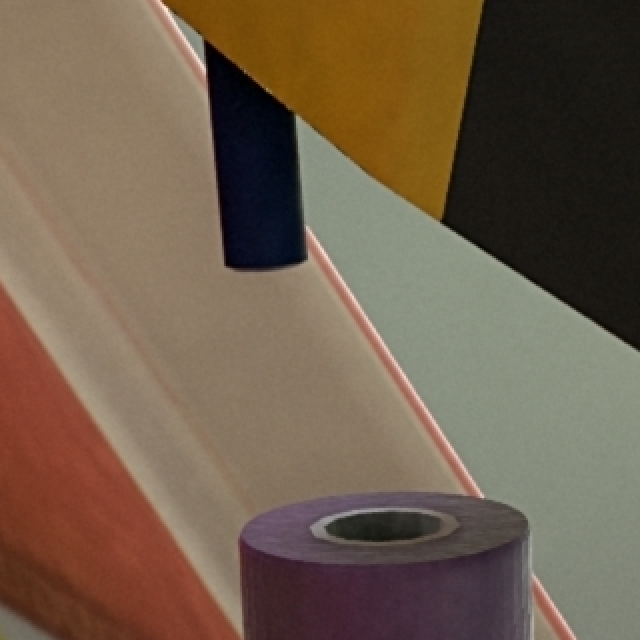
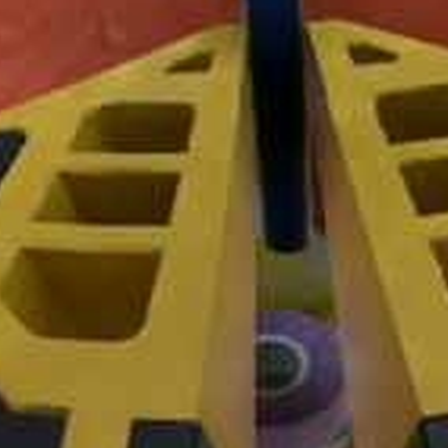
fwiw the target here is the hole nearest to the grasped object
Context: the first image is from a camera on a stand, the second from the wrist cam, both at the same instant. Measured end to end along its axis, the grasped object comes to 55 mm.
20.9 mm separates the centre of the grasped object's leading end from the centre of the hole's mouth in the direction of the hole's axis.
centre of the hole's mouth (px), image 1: (385, 526)
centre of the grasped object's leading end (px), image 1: (266, 268)
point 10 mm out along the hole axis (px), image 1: (380, 407)
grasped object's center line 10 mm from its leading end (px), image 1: (255, 146)
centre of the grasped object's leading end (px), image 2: (287, 239)
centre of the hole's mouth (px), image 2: (268, 365)
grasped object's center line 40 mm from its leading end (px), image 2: (273, 10)
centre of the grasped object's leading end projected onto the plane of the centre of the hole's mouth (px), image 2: (295, 316)
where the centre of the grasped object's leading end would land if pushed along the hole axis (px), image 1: (278, 513)

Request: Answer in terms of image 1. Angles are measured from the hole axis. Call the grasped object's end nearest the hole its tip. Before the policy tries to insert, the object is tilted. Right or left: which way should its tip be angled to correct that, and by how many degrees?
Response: Left, 2.5 degrees

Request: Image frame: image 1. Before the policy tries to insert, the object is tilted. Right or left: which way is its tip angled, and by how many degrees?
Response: Right, 2.5 degrees

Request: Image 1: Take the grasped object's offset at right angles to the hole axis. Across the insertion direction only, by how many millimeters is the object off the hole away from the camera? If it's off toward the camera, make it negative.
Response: +5.9 mm

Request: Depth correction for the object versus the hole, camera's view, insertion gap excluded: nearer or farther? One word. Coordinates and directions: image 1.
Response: nearer

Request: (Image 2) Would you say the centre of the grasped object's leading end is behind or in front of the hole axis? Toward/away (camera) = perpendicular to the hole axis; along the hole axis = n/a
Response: behind
